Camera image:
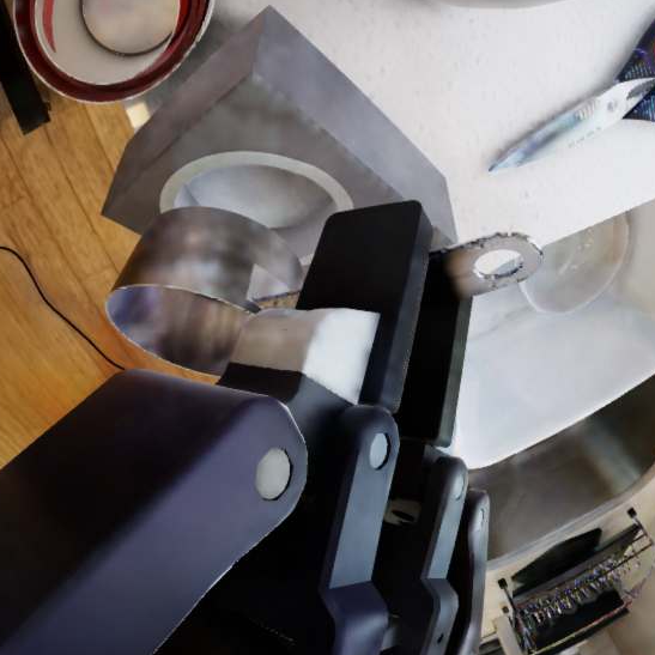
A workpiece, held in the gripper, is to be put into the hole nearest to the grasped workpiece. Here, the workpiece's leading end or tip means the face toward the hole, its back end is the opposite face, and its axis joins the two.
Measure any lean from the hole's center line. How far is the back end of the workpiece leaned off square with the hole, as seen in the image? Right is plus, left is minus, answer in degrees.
-8.1°

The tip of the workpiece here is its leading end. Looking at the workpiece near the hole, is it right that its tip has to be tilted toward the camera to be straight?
Yes

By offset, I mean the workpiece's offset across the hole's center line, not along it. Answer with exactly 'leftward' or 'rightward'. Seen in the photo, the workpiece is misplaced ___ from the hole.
leftward

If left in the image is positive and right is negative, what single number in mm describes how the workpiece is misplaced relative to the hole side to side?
+9.3 mm

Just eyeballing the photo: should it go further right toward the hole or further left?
It should go further right.
